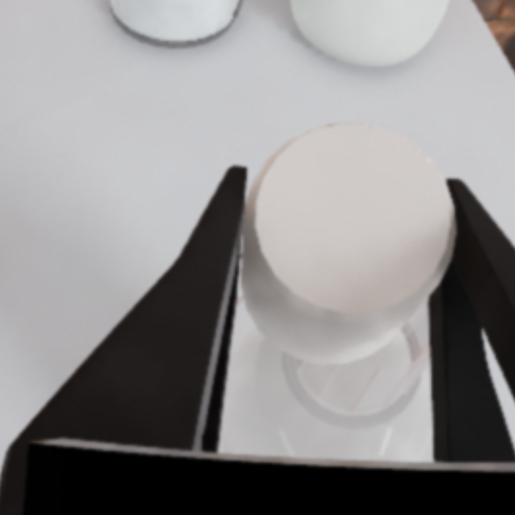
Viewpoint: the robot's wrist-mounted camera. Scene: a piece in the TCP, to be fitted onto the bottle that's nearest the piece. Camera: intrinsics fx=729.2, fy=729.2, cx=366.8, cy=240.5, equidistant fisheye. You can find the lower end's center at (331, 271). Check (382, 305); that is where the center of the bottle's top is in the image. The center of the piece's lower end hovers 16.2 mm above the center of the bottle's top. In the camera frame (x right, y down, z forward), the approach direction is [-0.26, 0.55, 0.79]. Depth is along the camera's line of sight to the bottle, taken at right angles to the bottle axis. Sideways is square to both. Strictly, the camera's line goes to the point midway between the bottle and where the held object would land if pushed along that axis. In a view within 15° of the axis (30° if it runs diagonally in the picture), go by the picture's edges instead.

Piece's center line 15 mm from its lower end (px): (342, 245)
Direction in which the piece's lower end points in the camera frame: [-0.17, 0.35, 0.92]
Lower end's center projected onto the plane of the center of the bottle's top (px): (315, 310)
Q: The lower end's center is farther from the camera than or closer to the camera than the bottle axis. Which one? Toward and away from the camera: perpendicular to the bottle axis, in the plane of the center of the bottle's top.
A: Closer
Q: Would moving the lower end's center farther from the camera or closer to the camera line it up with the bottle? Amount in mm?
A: 8.9 mm farther
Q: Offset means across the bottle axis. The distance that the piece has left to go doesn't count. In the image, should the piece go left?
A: No
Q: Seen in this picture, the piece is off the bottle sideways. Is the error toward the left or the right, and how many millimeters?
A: Toward the left, 12.9 mm
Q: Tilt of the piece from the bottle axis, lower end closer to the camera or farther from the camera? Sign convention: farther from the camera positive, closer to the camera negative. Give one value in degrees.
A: 14
